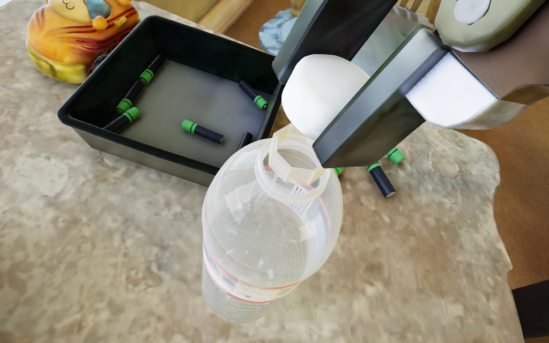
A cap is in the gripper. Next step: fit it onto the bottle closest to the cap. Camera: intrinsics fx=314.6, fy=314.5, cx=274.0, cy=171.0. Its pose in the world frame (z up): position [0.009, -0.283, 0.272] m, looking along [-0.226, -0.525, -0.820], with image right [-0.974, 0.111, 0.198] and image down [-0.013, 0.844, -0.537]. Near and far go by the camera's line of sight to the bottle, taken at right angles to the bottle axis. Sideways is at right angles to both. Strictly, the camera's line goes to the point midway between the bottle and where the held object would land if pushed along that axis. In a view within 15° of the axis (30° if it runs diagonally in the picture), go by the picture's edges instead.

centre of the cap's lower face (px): [324, 111]
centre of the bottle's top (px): [302, 147]
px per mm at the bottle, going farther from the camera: 2.3
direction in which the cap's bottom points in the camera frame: [-0.32, 0.54, 0.78]
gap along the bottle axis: 17.6 mm
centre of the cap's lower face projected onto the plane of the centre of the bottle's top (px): [307, 147]
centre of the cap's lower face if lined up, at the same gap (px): [318, 111]
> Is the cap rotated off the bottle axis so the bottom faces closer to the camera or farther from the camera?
closer
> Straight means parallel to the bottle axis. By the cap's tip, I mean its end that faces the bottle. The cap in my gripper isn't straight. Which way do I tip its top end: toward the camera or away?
Toward the camera.
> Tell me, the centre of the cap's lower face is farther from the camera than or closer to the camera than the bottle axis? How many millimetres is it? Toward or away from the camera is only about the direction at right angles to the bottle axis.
farther, 1.0 mm
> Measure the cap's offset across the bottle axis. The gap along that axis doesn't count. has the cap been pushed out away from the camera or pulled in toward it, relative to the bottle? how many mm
pushed out away from the camera, 1.0 mm
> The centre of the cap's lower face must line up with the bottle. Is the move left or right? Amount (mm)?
left, 1.5 mm
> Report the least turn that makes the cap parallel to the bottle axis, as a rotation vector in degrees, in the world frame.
[-1, 8, 0]
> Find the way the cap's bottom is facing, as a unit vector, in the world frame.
[0.13, 0.01, -0.99]
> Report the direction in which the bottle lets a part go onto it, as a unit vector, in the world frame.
[0.00, 0.00, -1.00]
